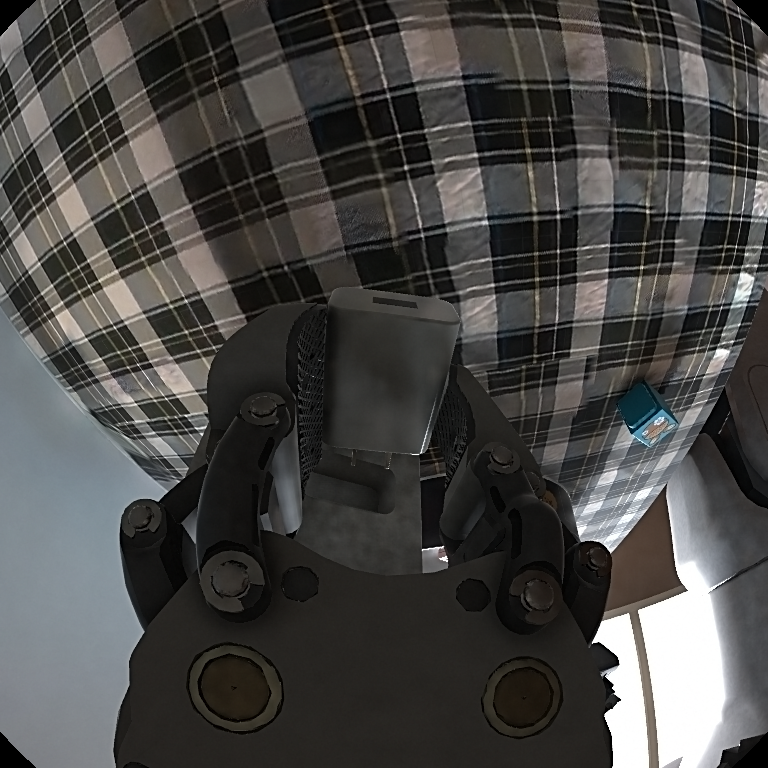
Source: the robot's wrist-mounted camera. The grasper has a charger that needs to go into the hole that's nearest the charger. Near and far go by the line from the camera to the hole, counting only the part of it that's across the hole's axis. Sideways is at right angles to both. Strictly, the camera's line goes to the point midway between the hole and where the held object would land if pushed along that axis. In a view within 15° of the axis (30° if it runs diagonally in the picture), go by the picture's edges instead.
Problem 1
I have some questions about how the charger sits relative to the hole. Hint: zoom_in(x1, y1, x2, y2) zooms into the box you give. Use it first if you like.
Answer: zoom_in(270, 220, 570, 520)
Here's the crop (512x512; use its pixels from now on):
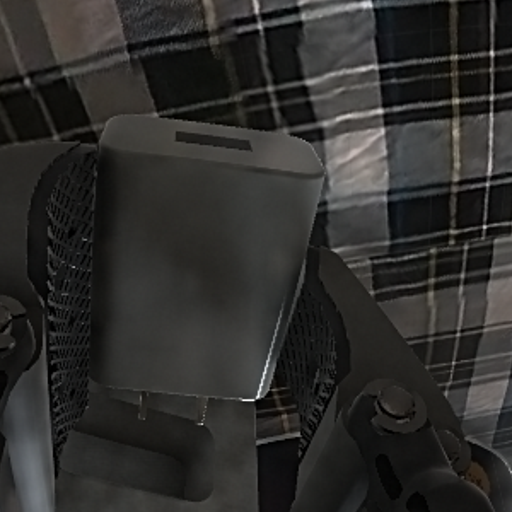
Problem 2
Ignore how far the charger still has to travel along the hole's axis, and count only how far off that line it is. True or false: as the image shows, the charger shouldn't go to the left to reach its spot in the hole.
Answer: False
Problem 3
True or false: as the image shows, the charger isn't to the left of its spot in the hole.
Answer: True
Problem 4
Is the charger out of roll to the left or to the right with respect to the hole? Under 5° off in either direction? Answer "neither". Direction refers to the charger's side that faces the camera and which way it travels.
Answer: neither
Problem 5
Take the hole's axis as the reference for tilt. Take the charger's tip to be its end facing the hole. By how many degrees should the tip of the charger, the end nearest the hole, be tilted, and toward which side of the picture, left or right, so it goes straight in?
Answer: 18° to the left
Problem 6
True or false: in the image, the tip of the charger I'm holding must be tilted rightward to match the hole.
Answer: False
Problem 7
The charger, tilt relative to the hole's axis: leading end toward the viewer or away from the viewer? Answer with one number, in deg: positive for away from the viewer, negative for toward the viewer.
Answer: -4
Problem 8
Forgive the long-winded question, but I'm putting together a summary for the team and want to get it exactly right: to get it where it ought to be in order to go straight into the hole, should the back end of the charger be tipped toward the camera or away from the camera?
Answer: Toward
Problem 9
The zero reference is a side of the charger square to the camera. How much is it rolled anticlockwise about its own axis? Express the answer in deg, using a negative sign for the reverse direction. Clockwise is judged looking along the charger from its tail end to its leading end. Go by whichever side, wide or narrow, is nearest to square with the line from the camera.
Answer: 5
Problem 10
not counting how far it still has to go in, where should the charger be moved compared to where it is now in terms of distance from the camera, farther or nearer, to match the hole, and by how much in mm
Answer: nearer, 6 mm
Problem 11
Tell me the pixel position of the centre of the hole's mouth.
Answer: [136, 445]
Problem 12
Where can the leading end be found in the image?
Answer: [170, 416]
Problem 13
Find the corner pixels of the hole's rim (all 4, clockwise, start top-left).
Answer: [63, 383], [214, 425], [213, 506], [46, 466]
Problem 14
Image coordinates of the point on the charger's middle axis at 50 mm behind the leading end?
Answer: [201, 213]
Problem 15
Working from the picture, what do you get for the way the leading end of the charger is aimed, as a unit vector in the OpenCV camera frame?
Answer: [-0.13, 0.84, 0.52]
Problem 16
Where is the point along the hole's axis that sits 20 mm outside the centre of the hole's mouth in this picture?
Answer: [168, 399]
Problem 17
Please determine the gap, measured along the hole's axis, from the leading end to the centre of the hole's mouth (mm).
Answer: 9 mm
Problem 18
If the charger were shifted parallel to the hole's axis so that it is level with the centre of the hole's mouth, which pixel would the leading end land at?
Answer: [156, 435]
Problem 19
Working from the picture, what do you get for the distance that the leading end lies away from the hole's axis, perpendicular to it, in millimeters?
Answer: 6 mm
